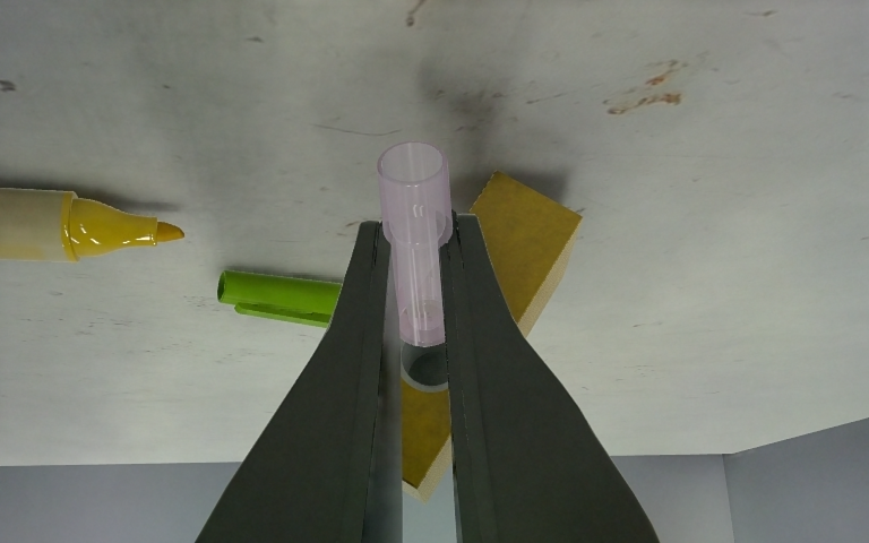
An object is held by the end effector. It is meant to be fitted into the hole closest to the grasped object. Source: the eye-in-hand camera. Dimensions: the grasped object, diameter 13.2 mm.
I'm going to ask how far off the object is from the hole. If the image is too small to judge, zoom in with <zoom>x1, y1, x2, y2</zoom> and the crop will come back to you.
<zoom>230, 140, 580, 490</zoom>
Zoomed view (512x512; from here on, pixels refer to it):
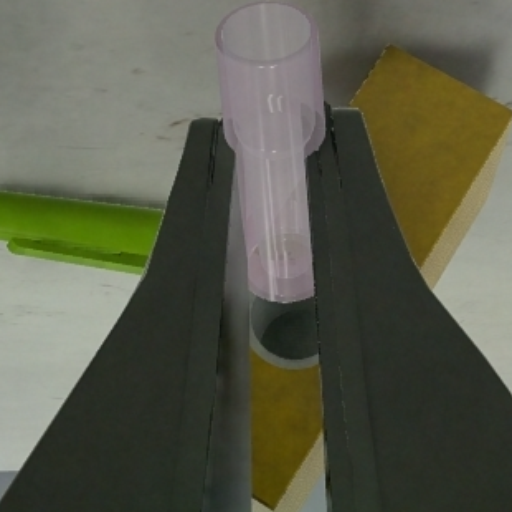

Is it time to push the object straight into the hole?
Not yet. Tilt the object's rear end 25 degrees down in the image, pivoting on its leading end. Then slide it straight in.

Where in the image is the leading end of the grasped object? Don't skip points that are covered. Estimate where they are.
(286, 265)

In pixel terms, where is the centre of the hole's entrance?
(295, 316)

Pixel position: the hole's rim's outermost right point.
(339, 315)

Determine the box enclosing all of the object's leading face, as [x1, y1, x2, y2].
[238, 228, 335, 303]

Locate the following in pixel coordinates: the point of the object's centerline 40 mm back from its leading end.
(266, 31)

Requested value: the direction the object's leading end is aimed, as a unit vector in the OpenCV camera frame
[0.05, 0.69, 0.72]

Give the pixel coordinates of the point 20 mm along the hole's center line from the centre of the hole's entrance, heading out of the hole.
(290, 282)

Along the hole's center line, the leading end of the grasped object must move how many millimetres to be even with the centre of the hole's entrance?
Unclear when looking along the axis: probably 13 to 34 mm. A look from the side would settle it.

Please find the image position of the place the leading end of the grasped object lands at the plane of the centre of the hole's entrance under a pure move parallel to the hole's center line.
(294, 316)
